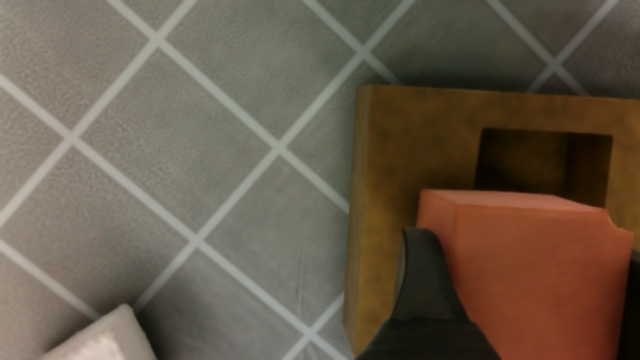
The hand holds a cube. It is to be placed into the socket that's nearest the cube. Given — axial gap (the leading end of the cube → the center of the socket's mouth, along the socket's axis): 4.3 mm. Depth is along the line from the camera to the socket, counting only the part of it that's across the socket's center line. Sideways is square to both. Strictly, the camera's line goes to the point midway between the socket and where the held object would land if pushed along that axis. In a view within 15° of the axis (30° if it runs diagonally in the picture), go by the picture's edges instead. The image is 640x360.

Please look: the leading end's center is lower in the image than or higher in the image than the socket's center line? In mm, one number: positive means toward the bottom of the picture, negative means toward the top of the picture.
+20.8
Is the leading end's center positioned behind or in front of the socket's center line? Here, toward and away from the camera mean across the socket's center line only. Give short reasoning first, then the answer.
Leading end at [479, 256], socket at [539, 199]
Gap along the axis ≈ 4.3 mm
Pushed straight in, it lands at [473, 251]
Its miss has a component of 34.8 px toward the viewer
Scale that way ≈ 3.41 px/mm
Offset = 34.8 / 3.41 = 10.2 mm
Final answer: In front
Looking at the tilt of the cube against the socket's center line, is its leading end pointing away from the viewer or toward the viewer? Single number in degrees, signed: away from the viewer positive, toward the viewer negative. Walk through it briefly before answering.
Leading end at [479, 256]
30 mm back along its center line: [524, 290]
If it were straight, that would be at [537, 296]
The difference has a component of 14.0 px toward the viewer
At about 4.43 px/mm, that's 14.0 / 4.43 = 3.2 mm
Its tail end leans asin(3.2 / 30) = 6° that way, so its leading end points away from the viewer
Final answer: +6
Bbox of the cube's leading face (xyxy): [407, 186, 553, 324]
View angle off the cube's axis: 22°
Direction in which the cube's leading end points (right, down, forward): [0.00, -0.09, 1.00]
